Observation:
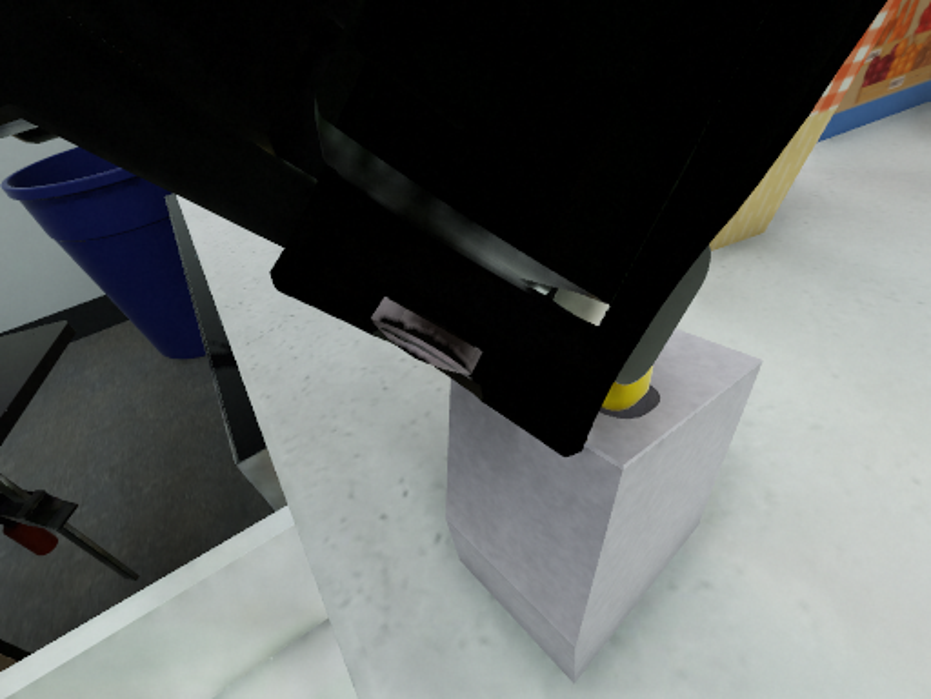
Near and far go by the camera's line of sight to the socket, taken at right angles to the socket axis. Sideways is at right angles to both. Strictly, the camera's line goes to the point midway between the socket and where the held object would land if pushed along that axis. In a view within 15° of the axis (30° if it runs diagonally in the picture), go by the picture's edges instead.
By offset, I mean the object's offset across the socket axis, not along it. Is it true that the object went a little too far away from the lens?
No
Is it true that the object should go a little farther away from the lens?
Yes
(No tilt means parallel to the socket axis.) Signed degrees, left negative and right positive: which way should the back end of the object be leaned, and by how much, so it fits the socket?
+3.2°
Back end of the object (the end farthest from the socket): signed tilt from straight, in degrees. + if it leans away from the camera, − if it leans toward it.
-7.3°
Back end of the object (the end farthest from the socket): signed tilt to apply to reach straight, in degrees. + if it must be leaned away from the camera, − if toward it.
7.3°
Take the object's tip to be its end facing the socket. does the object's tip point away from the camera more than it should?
yes
